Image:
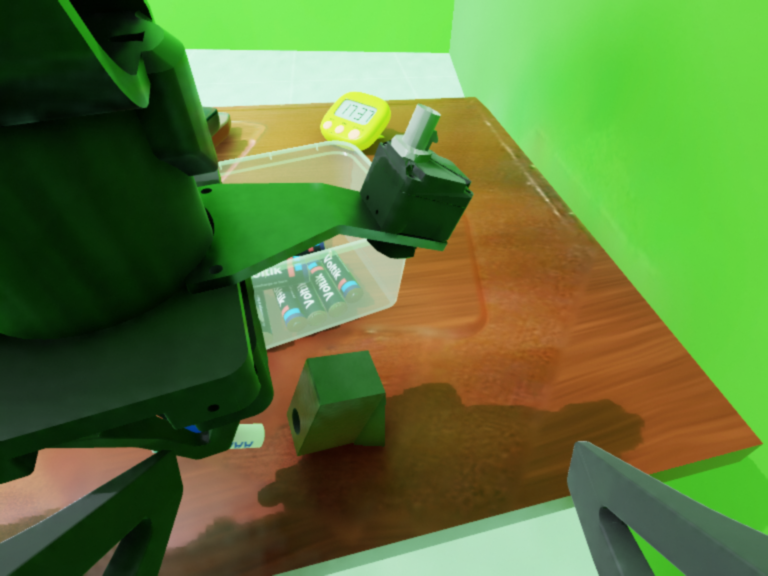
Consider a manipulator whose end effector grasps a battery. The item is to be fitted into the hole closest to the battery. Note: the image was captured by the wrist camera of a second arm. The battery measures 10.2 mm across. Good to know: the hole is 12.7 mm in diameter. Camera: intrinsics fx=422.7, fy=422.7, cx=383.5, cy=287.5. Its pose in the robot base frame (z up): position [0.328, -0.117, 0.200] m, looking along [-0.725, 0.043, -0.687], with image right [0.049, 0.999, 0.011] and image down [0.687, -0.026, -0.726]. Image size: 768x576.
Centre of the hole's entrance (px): (296, 421)
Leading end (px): (261, 435)
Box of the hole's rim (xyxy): [292, 408, 300, 434]
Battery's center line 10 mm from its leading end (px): (239, 436)
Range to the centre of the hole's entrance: 22.1 cm
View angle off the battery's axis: 70 degrees
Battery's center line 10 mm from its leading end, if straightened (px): (238, 440)
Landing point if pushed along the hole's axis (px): (298, 427)
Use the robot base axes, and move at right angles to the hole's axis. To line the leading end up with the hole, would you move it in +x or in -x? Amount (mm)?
-x, 3.8 mm
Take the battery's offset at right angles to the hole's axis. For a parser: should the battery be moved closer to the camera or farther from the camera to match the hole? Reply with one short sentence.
It should be moved farther from the camera.
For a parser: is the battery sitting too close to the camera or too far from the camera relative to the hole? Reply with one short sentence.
It is too close to the camera.
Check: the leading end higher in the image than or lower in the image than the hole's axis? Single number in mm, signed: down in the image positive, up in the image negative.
3.0
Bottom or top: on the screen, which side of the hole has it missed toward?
bottom
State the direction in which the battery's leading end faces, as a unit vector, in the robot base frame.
[-0.26, 0.83, -0.49]
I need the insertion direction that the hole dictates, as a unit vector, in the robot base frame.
[-0.34, 0.90, -0.29]
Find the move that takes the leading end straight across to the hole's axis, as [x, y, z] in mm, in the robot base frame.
[-3.8, -1.8, -1.1]
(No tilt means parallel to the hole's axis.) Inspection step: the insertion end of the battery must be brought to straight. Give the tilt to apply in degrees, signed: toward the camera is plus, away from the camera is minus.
10°
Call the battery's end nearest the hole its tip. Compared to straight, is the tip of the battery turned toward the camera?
No
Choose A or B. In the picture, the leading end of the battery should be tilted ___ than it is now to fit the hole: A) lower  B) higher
B
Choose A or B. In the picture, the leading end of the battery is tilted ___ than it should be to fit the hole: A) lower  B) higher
A
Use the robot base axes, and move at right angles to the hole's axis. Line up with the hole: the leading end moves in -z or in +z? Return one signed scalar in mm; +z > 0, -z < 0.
-1.1
